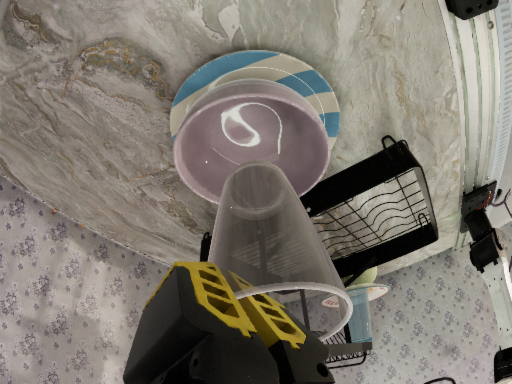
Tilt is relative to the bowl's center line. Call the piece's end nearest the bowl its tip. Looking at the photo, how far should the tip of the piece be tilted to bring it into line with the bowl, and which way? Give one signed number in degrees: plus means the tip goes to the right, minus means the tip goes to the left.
3°
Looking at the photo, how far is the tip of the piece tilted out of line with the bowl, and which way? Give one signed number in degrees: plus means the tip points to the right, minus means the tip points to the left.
-3°
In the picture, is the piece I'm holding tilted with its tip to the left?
Yes
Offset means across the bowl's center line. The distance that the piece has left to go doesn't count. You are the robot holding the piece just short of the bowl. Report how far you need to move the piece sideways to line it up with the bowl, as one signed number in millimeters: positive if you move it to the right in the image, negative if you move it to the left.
-3.0 mm
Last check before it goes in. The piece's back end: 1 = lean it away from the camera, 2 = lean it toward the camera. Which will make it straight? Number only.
1
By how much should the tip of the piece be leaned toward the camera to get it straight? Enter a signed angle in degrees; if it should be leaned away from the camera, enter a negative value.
17°
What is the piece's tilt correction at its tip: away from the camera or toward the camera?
The tip needs 17° toward the camera.
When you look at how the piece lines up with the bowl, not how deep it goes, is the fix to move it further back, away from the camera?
No
